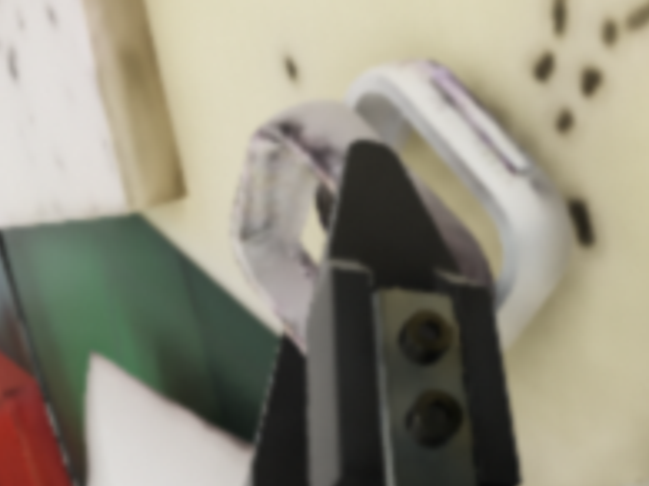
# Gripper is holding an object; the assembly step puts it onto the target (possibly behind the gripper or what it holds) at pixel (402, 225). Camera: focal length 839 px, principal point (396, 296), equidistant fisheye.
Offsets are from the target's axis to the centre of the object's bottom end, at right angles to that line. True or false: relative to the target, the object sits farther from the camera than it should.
True

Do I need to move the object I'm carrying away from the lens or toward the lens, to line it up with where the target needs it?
I need to move it toward the lens.

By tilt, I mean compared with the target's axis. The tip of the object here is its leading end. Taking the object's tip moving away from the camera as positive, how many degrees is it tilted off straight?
1.5°

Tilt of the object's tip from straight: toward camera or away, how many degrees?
Away, 1.5°

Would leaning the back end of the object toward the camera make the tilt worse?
Yes

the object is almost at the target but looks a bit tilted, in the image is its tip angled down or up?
its tip is angled up.

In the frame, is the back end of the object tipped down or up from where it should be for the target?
down

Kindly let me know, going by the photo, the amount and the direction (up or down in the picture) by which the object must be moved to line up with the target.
Up, 2.5 mm

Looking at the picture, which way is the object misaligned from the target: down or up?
Down
